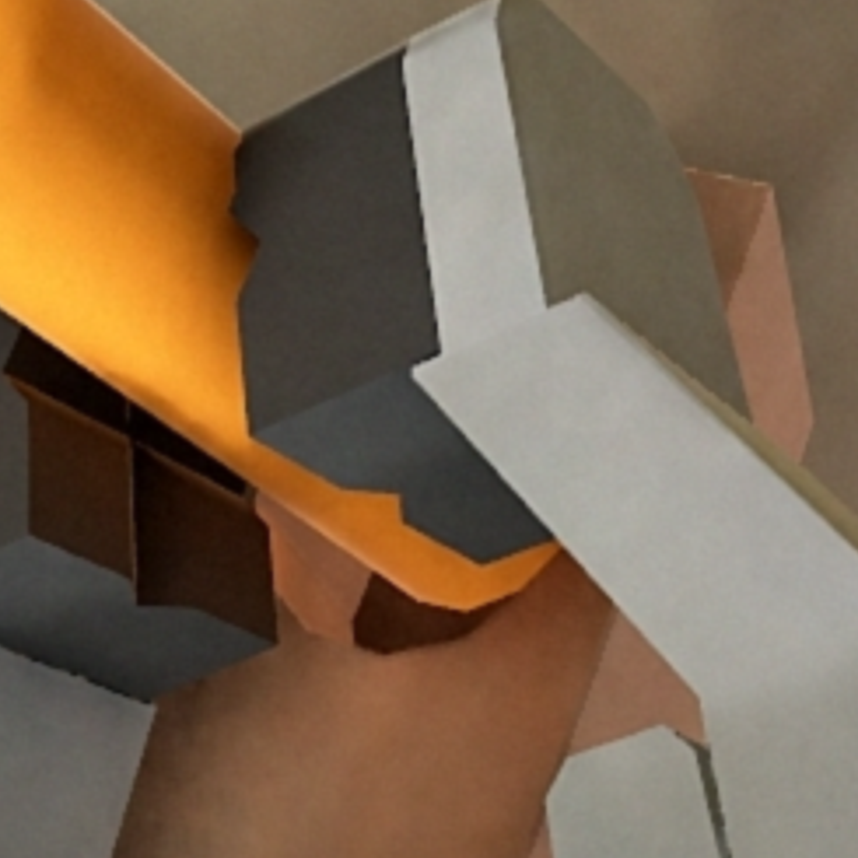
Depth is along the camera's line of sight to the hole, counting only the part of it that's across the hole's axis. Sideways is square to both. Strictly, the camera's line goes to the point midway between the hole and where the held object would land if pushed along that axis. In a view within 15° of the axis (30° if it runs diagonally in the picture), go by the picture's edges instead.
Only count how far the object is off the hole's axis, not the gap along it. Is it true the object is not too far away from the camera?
Yes
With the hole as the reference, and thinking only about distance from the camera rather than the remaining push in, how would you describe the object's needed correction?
Further from the camera
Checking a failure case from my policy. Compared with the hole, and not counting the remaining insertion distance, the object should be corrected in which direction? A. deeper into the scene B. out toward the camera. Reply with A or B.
A
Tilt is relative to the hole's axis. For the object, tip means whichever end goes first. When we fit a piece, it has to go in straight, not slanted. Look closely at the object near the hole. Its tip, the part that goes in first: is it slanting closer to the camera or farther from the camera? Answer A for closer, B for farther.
A
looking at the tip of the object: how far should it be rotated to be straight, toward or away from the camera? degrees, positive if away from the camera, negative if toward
+15.7°
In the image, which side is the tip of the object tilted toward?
Right
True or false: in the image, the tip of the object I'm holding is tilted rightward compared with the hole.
True
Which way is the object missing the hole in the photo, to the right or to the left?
It's missing it to the right.
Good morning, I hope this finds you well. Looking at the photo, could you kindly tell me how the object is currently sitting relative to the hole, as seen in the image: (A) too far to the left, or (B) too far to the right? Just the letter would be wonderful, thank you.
B
